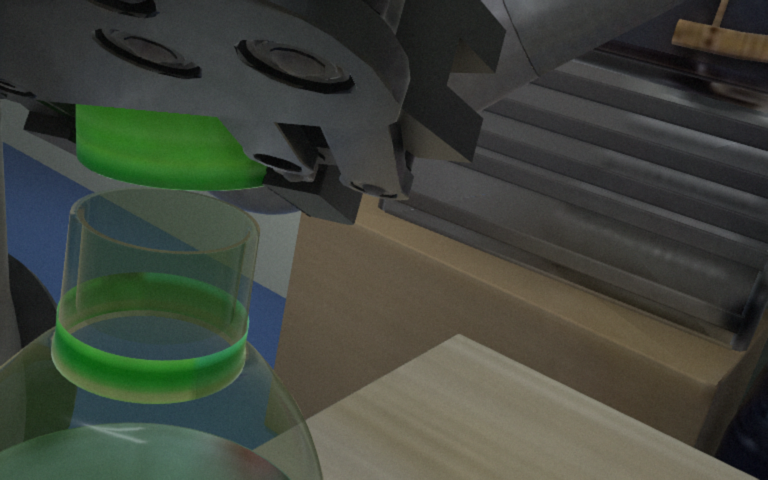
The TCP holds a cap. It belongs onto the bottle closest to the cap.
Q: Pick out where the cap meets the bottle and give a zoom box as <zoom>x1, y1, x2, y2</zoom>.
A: <zoom>0, 0, 440, 440</zoom>
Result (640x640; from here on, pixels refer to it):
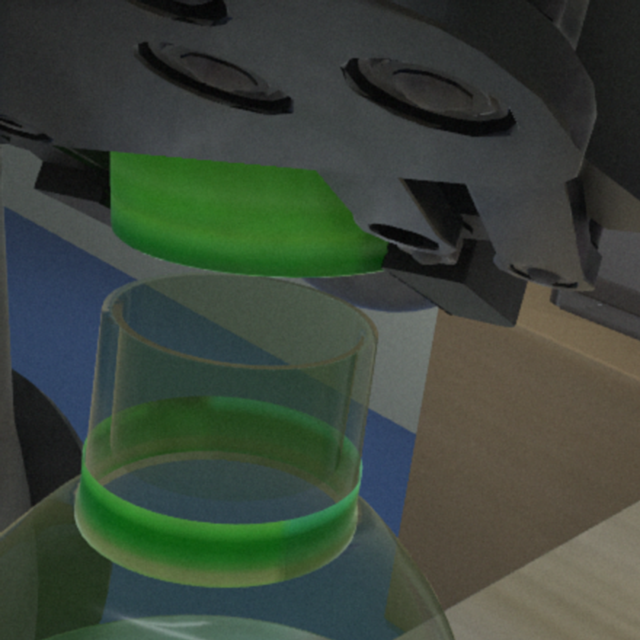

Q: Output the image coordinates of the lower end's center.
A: (281, 229)

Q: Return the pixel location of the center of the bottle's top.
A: (245, 317)

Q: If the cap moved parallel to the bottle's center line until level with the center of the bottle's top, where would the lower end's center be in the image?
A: (272, 304)

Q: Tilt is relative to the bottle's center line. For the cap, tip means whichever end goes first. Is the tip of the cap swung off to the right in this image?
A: Yes.

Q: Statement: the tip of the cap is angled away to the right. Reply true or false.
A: true

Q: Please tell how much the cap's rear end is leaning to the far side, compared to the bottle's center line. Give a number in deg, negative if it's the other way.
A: 1

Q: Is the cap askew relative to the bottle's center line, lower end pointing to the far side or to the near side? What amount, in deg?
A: Near side, 1°

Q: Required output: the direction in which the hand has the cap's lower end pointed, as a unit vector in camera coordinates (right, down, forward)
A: [-0.11, 0.93, 0.35]

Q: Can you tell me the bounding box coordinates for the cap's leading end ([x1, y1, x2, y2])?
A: [111, 190, 441, 279]

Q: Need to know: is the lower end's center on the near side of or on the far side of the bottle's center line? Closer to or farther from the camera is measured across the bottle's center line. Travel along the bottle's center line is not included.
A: Far side

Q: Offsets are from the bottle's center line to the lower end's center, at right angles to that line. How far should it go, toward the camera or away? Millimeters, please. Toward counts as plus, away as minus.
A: +4 mm
